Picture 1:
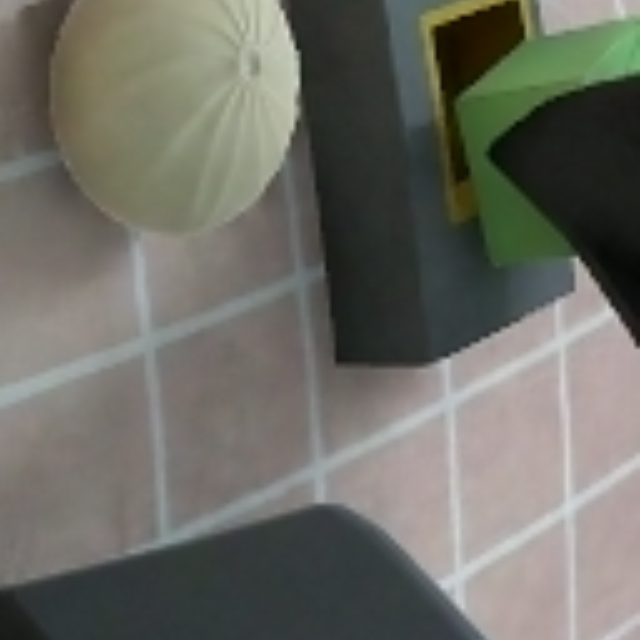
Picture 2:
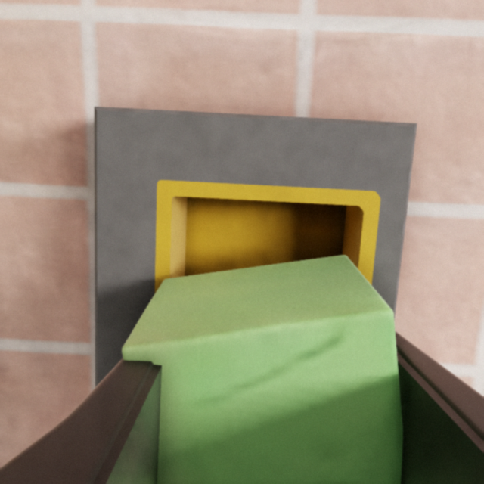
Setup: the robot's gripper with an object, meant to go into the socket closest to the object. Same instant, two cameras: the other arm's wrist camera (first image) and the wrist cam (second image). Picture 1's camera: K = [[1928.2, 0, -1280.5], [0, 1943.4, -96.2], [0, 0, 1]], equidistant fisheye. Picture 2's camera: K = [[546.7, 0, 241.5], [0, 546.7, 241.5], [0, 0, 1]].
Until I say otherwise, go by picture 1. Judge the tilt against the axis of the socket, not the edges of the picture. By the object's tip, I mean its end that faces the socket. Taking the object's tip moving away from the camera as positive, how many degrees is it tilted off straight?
-3°
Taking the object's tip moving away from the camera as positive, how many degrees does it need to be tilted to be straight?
3°
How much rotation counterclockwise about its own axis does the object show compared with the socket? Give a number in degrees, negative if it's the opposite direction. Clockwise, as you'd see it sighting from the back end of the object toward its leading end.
11
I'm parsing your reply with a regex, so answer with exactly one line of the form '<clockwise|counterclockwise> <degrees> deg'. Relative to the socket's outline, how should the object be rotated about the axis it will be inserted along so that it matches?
clockwise 11 deg
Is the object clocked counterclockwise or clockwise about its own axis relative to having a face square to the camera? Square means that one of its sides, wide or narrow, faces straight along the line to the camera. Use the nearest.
counterclockwise
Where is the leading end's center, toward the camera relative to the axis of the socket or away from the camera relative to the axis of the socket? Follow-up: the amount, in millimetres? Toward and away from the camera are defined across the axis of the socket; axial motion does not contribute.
3.0 mm away
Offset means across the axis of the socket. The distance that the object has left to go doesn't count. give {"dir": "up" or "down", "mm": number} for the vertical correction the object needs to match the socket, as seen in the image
{"dir": "up", "mm": 10.5}
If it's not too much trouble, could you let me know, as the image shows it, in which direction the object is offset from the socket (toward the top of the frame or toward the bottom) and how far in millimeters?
Toward the bottom of the frame, 10.5 mm
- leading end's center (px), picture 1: (509, 150)
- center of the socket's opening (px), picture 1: (490, 99)
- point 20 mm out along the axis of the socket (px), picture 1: (562, 89)
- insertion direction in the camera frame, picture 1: [-0.02, 0.17, 0.98]
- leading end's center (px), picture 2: (266, 353)
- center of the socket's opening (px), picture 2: (261, 294)
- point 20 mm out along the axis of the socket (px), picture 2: (260, 333)
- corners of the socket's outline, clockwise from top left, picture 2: (171, 195), (364, 206), (346, 388), (167, 375)
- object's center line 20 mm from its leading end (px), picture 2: (273, 405)
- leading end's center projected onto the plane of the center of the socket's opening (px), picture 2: (266, 348)
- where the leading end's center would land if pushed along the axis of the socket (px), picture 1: (501, 151)
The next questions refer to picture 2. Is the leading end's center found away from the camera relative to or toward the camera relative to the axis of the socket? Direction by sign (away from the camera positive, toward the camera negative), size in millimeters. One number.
10.9
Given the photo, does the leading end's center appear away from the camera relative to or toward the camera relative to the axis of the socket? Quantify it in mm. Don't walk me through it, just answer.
10.9 mm away
